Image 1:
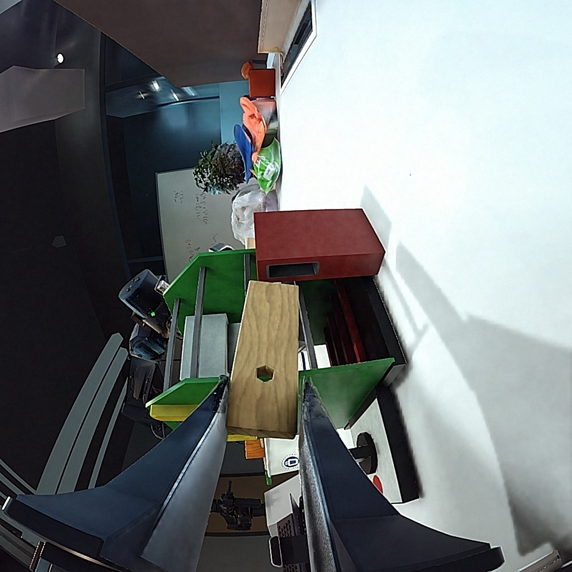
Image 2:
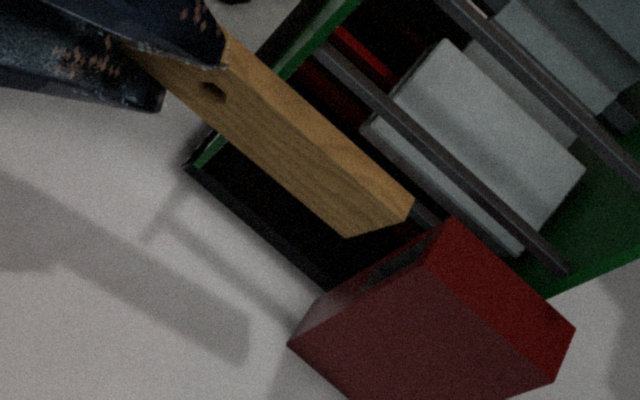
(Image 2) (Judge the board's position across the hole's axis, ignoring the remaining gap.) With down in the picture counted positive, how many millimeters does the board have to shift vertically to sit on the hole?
6.6 mm
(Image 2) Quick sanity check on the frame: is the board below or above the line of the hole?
Above
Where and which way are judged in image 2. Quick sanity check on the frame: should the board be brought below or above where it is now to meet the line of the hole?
Below
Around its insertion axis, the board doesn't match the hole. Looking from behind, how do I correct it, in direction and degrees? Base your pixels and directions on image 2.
Counter-clockwise by 6°
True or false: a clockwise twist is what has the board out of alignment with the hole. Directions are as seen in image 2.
True
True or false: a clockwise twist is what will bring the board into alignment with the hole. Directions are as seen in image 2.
False
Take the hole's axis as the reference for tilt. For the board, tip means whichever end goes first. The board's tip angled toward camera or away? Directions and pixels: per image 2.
away
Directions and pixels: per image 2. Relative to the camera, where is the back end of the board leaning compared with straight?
Toward the camera
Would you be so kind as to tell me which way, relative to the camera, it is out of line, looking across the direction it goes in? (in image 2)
Toward the camera
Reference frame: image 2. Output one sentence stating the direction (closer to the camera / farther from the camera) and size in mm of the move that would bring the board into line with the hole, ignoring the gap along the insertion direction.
Move it 10.7 mm farther from the camera.
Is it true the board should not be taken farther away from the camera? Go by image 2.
No
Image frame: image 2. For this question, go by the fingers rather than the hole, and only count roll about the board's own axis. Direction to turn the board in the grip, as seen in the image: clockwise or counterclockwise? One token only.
counterclockwise
